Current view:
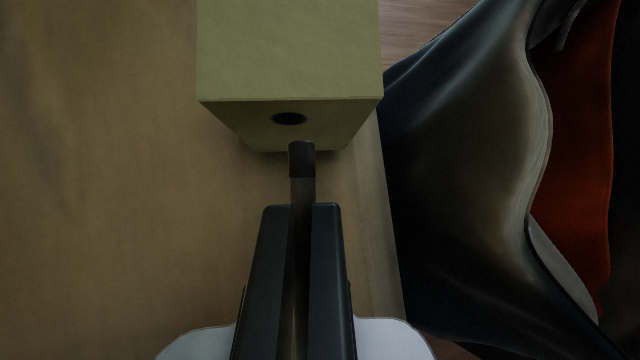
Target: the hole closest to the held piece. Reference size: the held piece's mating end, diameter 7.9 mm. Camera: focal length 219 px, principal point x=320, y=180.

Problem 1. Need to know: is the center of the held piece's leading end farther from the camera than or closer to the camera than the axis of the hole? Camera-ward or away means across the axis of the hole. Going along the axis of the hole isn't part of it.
closer
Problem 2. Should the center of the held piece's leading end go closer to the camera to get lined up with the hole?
no
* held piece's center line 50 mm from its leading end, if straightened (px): x=307, y=322
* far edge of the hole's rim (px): x=289, y=124
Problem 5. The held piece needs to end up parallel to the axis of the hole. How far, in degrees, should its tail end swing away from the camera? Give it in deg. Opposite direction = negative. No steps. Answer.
-8
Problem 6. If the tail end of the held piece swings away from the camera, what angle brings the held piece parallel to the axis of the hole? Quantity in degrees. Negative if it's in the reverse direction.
-8
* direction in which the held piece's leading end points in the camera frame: [-0.03, -1.00, -0.05]
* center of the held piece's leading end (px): x=301, y=141
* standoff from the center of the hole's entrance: 9.0 mm
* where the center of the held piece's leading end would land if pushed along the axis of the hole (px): x=300, y=111
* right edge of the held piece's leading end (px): x=314, y=141
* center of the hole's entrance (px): x=289, y=119
